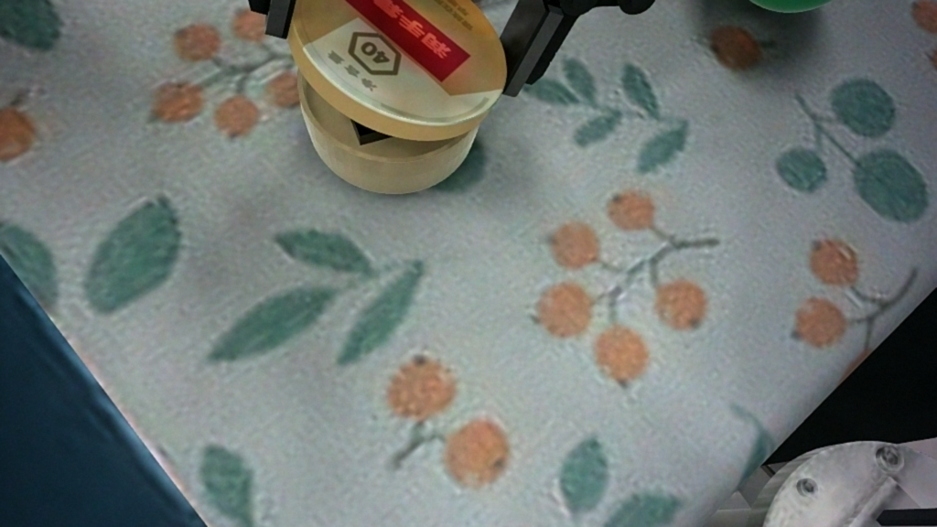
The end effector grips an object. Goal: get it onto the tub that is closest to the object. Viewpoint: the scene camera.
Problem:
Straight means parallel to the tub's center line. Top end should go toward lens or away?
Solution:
toward

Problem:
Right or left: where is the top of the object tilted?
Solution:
right

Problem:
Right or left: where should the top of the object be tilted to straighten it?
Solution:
left

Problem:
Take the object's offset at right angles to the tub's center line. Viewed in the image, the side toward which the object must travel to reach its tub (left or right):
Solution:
Left

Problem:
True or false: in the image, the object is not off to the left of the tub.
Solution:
True
